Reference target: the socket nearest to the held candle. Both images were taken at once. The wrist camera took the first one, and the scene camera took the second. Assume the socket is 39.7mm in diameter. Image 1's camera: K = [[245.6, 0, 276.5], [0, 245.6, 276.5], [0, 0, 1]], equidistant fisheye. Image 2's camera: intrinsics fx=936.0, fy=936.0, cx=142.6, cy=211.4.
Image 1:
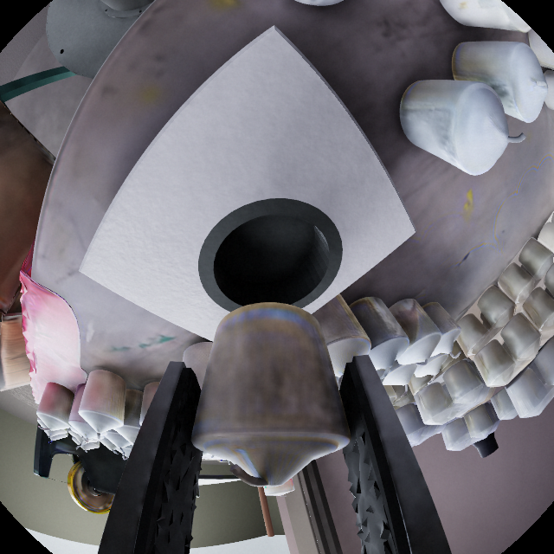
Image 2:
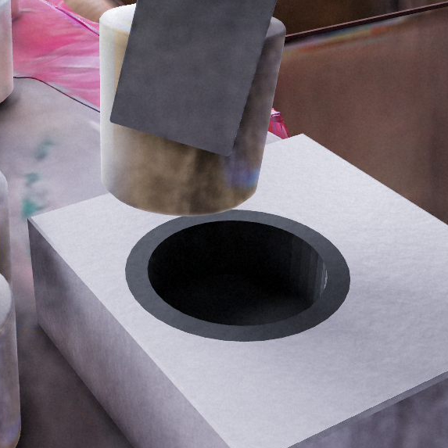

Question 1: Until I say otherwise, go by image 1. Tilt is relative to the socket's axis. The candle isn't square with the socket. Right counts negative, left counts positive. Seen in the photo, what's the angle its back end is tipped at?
9°

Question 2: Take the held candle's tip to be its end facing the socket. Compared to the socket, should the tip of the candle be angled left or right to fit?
Left.

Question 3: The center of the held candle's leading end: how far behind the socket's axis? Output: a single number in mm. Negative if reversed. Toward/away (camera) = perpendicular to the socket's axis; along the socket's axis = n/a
13.2

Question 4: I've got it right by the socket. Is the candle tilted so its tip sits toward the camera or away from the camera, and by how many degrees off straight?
Tip away from the camera, 3°

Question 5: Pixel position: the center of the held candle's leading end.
[269, 335]

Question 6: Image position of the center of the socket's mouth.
[273, 268]

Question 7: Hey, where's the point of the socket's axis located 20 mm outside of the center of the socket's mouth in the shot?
[286, 312]

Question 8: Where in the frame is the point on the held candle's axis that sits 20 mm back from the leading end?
[269, 391]

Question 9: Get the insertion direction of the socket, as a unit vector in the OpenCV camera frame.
[-0.20, -0.63, 0.75]

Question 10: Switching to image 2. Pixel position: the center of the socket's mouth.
[236, 268]

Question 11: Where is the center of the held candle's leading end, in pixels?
[178, 188]

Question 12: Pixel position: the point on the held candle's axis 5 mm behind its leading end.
[179, 167]

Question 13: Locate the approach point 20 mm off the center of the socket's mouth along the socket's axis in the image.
[240, 192]

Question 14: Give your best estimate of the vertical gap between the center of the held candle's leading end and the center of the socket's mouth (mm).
16.5

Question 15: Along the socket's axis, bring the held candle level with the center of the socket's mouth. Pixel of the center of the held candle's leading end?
[177, 250]

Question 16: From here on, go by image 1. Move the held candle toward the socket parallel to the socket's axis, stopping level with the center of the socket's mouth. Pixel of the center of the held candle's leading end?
[261, 300]

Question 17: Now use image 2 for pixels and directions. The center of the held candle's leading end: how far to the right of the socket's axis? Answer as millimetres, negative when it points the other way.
-13.4

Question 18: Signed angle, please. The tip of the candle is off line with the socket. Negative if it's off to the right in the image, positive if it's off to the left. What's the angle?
3°

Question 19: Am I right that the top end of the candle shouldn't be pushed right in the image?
Yes
